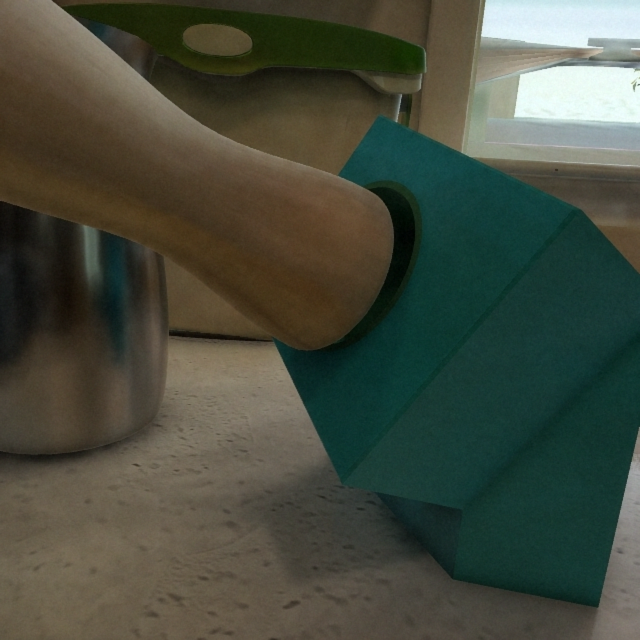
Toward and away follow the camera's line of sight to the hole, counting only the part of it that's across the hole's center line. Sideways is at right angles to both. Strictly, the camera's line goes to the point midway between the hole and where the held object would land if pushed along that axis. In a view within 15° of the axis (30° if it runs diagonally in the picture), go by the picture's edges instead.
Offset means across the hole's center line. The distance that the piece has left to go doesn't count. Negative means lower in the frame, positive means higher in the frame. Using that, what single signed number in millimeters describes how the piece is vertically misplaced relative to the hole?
-3.8 mm

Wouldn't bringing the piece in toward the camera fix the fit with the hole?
No
